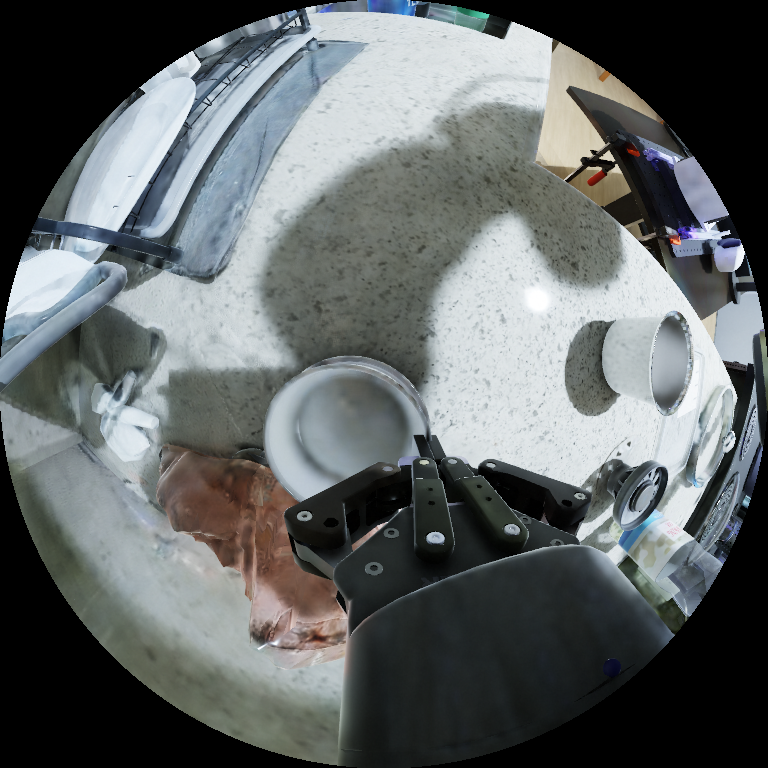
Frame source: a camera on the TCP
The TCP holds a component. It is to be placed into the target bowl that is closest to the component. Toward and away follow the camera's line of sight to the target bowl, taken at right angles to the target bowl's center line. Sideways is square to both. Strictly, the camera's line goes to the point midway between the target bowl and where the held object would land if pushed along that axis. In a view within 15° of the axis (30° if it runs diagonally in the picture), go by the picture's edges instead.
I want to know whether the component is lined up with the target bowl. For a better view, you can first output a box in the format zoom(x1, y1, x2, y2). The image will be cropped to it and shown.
zoom(210, 290, 480, 560)
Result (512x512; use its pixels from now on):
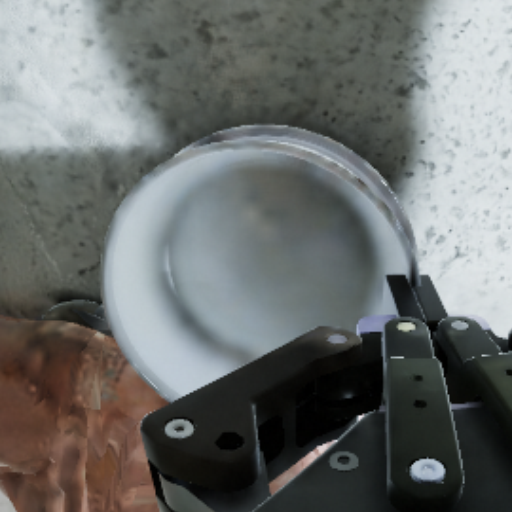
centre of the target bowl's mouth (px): (267, 277)
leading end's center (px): (270, 262)
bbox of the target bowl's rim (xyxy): [132, 133, 410, 395]
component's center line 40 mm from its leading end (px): (253, 306)
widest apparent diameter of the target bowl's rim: 281 px
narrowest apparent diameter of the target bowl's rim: 258 px
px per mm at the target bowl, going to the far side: 2.1
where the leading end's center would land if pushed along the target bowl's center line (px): (274, 252)
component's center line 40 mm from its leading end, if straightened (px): (254, 303)
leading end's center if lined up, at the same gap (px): (262, 289)
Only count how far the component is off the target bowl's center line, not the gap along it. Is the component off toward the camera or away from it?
toward
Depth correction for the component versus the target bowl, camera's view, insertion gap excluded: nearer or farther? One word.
farther
